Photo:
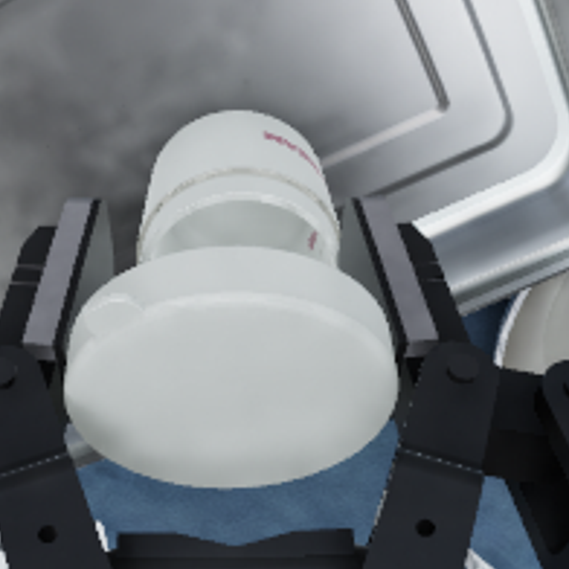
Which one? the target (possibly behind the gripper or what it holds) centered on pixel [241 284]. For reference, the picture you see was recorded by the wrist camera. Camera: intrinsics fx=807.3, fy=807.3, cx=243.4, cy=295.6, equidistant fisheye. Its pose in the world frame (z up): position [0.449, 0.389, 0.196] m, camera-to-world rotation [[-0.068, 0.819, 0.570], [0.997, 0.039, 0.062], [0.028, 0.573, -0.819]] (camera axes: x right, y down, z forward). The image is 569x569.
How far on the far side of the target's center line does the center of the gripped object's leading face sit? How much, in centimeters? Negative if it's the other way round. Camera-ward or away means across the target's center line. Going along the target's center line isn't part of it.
-1.43
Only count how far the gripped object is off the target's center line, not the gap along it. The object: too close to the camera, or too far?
Too close
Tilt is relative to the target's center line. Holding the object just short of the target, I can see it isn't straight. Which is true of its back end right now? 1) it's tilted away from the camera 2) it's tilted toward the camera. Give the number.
1
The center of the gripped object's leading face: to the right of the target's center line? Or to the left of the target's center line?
Left
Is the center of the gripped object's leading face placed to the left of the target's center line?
Yes
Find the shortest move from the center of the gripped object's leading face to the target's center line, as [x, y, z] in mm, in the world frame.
[14.0, 3.9, 0.0]
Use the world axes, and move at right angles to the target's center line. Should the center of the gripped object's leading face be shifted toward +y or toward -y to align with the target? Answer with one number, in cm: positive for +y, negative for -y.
0.39
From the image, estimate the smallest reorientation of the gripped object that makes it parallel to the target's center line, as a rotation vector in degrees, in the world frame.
[1, -13, 0]
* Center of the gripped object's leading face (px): [230, 359]
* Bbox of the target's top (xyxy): [137, 192, 344, 364]
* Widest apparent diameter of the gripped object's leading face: 320 px
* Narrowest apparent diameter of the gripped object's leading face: 197 px
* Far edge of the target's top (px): [243, 364]
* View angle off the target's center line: 34 degrees
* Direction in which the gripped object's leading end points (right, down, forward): [-0.04, -0.74, 0.67]
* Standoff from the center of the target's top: 4.27 cm
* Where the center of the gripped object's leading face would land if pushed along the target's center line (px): [227, 228]
